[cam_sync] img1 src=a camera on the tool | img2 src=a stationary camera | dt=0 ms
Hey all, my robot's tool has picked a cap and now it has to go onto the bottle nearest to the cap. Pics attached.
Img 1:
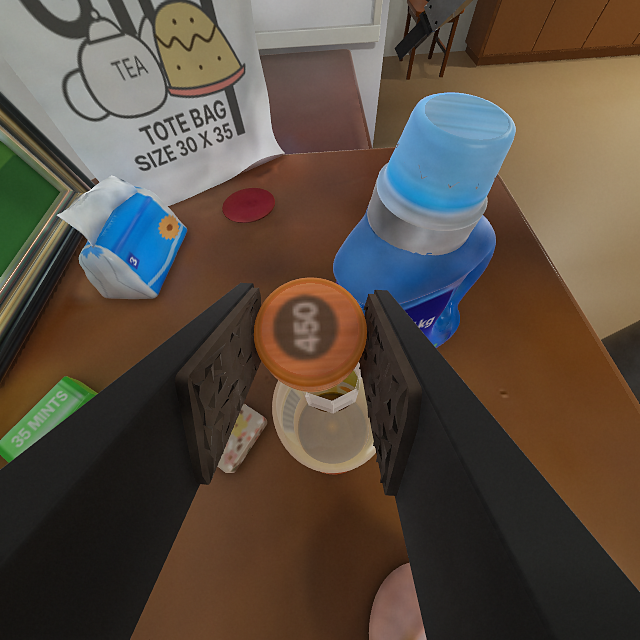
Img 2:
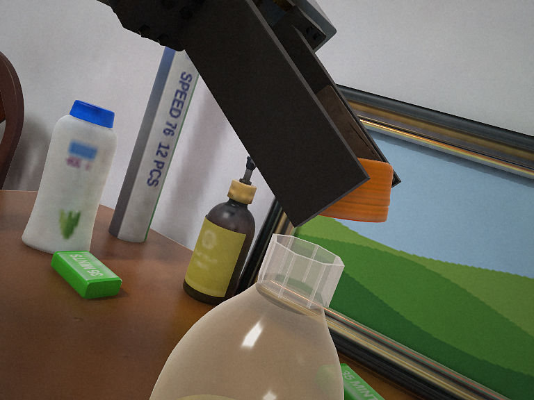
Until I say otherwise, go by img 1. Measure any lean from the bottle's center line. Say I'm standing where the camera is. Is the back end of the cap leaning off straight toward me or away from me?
Toward

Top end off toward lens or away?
toward

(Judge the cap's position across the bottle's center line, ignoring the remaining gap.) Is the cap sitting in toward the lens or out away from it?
out

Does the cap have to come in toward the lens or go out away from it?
in

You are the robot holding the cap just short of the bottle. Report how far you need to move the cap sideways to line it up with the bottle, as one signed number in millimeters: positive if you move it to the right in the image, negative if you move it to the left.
+5 mm
